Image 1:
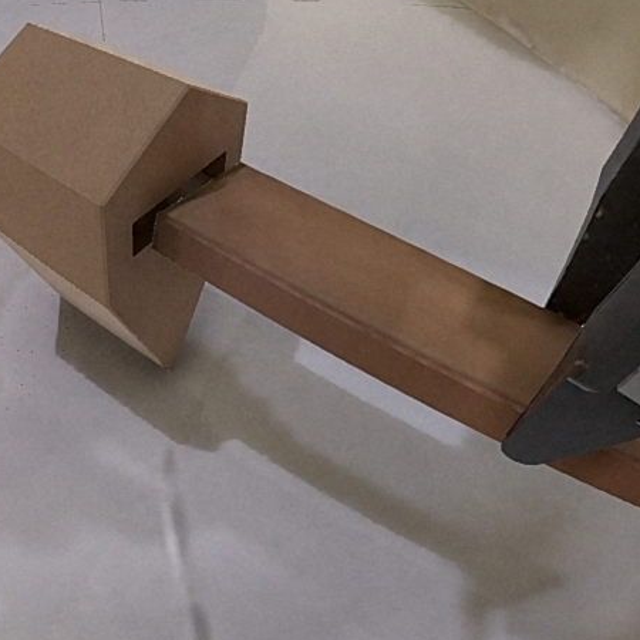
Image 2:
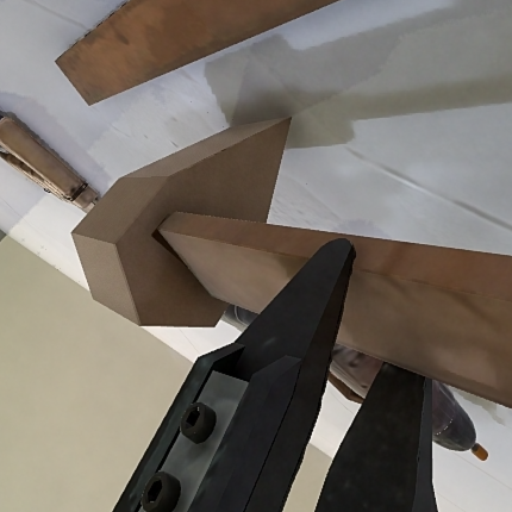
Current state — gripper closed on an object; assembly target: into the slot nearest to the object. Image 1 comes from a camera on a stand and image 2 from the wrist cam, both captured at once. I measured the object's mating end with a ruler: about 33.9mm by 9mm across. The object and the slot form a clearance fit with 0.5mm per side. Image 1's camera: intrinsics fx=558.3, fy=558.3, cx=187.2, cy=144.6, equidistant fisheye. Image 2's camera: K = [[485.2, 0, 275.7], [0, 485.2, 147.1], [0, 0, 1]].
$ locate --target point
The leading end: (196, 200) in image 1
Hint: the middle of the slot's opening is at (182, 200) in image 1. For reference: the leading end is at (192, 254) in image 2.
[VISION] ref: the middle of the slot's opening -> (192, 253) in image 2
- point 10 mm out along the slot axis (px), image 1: (218, 219)
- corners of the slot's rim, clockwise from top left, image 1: (132, 223), (226, 149), (223, 182), (132, 257)
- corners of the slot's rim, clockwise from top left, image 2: (168, 212), (231, 270), (216, 292), (150, 235)
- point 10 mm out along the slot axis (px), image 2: (206, 256)
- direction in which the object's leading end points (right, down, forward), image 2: [-0.63, 0.04, 0.78]
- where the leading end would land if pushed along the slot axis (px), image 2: (189, 253)
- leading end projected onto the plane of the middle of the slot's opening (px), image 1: (186, 194)
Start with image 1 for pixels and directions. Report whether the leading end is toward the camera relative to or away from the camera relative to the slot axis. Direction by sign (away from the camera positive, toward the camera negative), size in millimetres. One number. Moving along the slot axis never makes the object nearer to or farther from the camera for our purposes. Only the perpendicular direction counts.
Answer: 0.4
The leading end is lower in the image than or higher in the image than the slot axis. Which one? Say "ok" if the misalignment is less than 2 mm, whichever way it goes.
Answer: ok
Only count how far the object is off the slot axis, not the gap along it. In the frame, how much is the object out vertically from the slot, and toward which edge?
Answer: 1.6 mm, toward the top edge
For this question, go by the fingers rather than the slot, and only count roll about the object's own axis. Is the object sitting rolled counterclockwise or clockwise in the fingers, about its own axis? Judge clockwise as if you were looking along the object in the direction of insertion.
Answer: clockwise
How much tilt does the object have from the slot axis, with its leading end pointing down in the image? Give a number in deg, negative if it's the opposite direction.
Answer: -1
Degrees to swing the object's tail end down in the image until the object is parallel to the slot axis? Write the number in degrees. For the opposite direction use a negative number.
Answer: -1
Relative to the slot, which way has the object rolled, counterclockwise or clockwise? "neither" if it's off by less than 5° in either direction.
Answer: clockwise
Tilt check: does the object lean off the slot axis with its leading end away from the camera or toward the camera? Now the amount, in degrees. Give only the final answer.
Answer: 1° away
